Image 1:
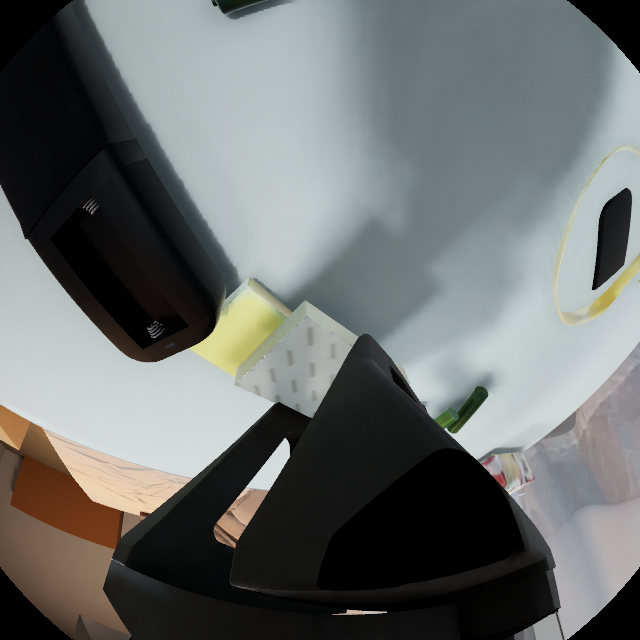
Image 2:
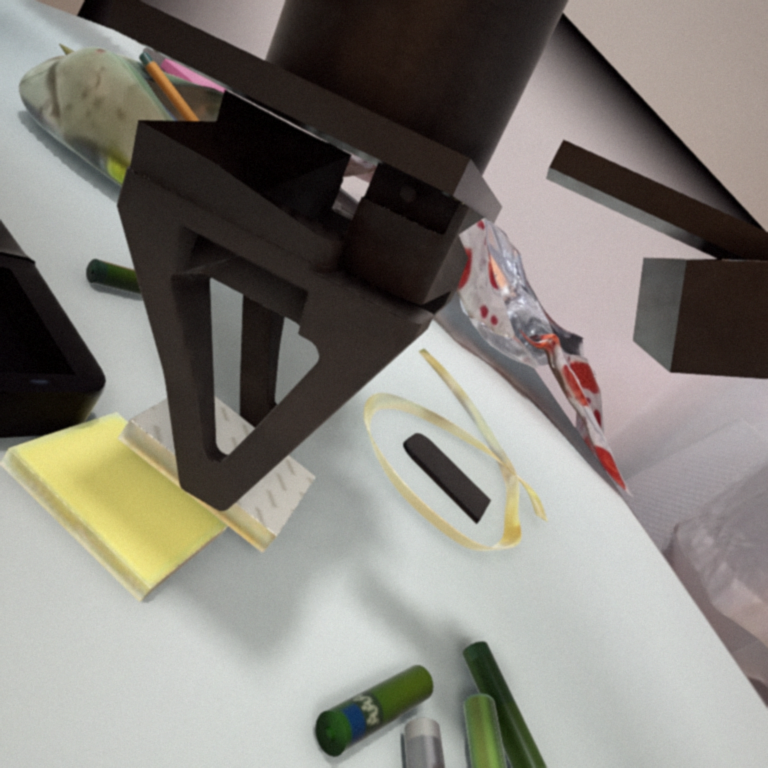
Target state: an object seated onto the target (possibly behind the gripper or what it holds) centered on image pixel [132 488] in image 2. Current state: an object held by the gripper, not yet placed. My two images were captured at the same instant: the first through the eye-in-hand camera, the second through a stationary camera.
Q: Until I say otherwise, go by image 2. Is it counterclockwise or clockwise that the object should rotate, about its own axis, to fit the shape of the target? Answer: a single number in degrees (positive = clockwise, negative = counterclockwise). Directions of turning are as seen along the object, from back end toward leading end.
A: +7
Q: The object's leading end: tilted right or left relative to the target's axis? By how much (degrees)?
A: 1° right
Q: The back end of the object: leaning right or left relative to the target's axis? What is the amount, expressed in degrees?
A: 1° left
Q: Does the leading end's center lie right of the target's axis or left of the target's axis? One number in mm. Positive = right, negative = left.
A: +16.4
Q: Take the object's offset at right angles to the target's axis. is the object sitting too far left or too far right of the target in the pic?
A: too far right
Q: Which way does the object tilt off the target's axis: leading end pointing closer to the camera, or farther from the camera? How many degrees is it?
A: 1° farther
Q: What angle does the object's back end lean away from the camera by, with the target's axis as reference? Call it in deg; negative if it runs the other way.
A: -1
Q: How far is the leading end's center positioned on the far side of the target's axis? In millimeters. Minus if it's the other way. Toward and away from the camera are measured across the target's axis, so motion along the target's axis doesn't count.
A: +14.1
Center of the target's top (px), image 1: [264, 355]
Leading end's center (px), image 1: [324, 370]
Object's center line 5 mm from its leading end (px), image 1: [326, 381]
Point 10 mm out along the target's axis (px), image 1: [264, 375]
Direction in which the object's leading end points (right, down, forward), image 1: [-0.10, -0.62, 0.77]
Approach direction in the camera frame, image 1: [-0.12, -0.62, 0.77]
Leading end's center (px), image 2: [220, 468]
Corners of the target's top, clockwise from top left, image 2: [9, 448], [118, 412], [230, 519], [150, 586]
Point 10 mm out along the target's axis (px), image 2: [149, 464]
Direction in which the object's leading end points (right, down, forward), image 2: [-0.61, 0.72, 0.33]
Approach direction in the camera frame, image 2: [-0.62, 0.72, 0.31]
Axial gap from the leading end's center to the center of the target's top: 11.7 mm
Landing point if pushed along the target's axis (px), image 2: [199, 493]
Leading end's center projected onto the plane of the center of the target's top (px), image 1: [320, 346]
